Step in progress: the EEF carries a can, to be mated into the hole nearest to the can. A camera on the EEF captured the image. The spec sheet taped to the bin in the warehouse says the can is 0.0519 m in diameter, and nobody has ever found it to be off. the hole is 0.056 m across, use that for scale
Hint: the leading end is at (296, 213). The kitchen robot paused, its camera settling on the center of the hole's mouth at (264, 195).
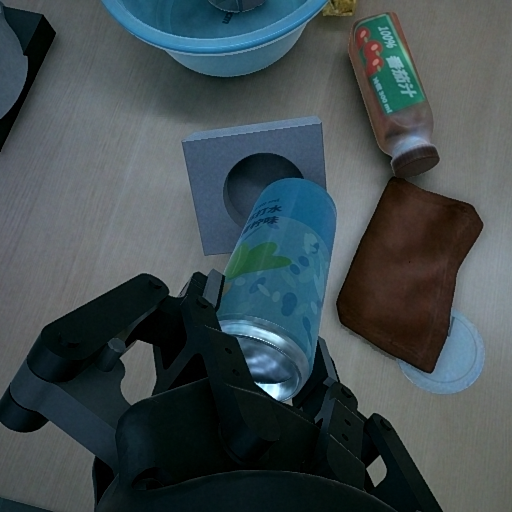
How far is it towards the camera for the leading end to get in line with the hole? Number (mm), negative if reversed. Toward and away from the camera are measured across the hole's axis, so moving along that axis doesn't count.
6.8
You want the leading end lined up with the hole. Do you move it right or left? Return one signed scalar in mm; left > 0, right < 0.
20.4
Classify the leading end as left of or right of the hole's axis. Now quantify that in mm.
Right, 20.4 mm
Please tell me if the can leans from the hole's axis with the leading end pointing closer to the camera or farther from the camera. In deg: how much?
Closer, 16°
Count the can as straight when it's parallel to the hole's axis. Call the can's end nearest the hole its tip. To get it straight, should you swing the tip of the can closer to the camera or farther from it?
farther
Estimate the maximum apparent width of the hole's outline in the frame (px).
84 px
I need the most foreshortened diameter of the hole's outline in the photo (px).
82 px
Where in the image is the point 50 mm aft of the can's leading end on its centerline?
(280, 264)
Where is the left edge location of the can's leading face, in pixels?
(256, 209)
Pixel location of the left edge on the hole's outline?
(222, 194)
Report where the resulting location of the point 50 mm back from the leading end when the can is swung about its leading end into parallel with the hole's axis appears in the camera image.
(298, 243)
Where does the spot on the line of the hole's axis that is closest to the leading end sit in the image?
(263, 202)
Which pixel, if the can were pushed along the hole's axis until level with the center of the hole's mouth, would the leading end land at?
(295, 205)
